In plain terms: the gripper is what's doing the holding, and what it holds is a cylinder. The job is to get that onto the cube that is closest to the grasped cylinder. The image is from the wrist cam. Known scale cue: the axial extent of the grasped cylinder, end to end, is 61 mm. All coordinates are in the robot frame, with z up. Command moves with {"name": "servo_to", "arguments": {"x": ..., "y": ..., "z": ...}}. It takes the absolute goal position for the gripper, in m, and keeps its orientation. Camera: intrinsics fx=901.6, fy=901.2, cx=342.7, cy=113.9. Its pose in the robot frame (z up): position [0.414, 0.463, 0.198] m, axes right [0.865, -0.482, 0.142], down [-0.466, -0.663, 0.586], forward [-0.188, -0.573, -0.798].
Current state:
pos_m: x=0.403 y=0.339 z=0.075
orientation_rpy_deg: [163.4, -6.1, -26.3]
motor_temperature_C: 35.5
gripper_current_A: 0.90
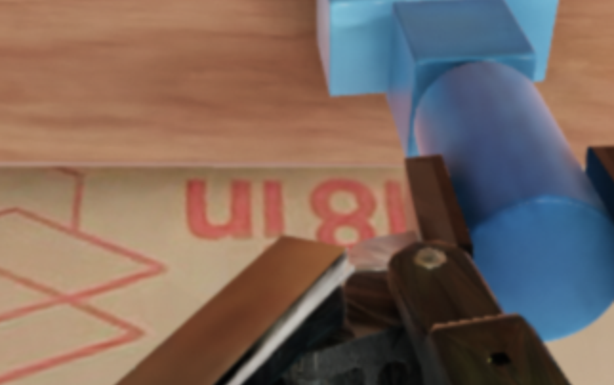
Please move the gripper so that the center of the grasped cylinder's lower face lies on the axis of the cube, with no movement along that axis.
{"name": "servo_to", "arguments": {"x": 0.402, "y": 0.337, "z": 0.075}}
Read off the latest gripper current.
0.90 A
